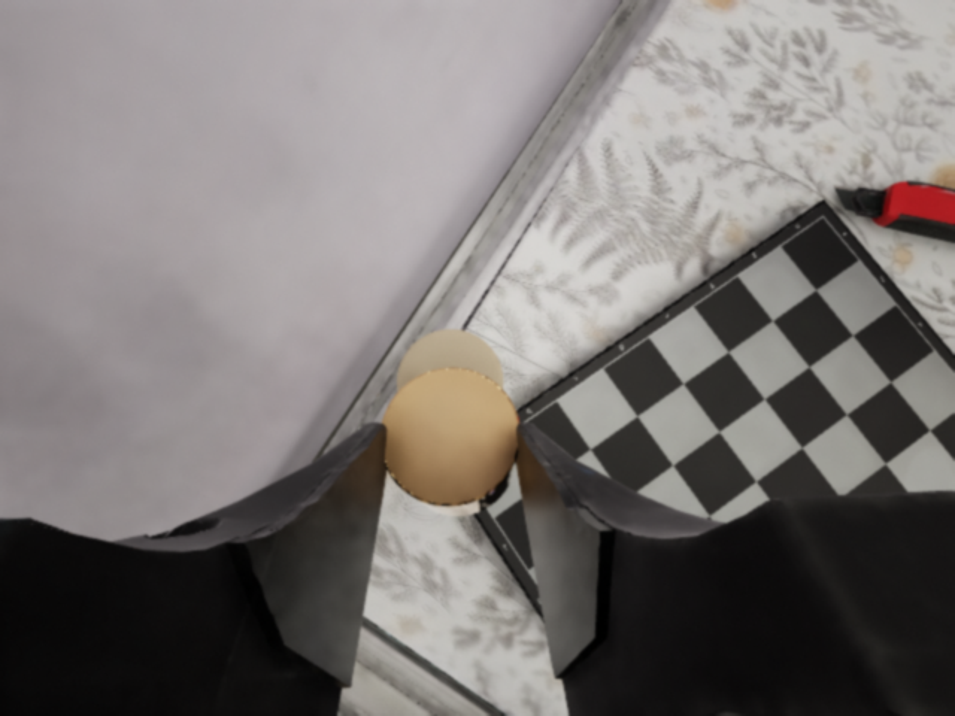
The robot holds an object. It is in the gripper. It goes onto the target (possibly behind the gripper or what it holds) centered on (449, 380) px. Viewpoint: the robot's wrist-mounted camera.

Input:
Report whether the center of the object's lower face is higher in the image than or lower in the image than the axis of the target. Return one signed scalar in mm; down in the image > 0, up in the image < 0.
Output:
29
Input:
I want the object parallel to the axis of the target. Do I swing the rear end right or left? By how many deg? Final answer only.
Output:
right, 2 deg
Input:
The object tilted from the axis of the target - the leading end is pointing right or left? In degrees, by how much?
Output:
right, 2 deg
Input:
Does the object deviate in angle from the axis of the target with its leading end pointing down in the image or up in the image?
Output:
down
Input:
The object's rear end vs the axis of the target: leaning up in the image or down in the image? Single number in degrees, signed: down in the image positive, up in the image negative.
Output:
-14
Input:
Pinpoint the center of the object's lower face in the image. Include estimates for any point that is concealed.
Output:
(458, 455)
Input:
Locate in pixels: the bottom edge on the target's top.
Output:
(449, 435)
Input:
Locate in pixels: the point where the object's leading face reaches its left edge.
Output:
(401, 456)
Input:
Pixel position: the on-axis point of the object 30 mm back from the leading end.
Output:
(451, 437)
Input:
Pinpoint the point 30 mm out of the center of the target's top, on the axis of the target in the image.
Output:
(444, 372)
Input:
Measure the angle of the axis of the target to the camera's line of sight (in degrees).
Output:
7 deg
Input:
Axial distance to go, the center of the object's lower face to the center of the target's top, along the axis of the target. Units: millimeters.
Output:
Hard to tell when looking along the axis: probably 2 to 21 mm. A look from the side would settle it.
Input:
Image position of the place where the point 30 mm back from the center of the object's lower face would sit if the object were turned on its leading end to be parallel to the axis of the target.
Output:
(454, 461)
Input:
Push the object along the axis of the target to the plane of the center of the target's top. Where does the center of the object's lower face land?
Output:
(459, 454)
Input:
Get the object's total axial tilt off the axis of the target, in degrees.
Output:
15 deg
